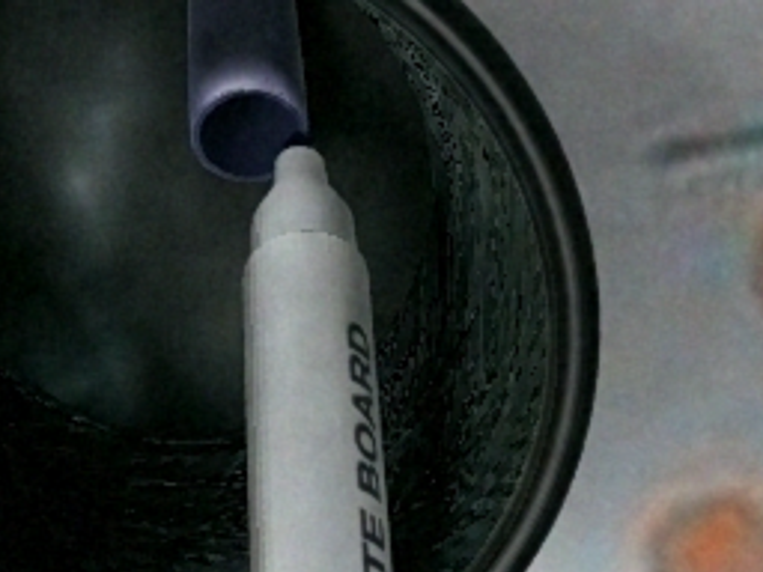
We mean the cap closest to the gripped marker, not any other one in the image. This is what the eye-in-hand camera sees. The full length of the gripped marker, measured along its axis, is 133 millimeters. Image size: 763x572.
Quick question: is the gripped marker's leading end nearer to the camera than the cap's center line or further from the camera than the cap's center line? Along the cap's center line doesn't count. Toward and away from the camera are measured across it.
nearer

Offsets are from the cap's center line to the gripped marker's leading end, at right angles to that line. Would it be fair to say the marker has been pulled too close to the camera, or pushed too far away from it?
pulled

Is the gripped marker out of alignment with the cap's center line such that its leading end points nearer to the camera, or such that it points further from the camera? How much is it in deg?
further, 1°

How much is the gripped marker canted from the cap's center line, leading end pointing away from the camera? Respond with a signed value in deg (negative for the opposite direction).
1

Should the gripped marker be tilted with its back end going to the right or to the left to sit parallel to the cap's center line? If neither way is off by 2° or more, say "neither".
neither
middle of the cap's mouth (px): (249, 136)
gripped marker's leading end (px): (297, 135)
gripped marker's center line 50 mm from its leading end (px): (313, 427)
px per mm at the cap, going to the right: 7.5
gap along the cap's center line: 4 mm
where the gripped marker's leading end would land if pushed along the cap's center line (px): (296, 115)
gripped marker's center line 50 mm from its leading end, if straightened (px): (323, 434)
